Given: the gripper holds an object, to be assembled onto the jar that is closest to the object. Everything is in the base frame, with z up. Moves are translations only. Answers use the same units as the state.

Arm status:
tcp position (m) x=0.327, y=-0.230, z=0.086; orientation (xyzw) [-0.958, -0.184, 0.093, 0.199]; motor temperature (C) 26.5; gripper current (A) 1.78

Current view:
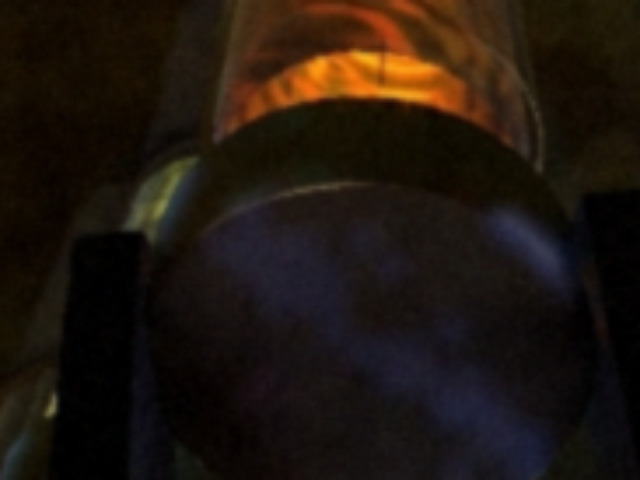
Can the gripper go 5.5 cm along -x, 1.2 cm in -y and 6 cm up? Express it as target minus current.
x=-0.055, y=-0.012, z=0.060

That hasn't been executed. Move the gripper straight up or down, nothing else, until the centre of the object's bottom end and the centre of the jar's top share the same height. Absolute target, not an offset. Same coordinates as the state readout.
x=0.327, y=-0.230, z=0.078
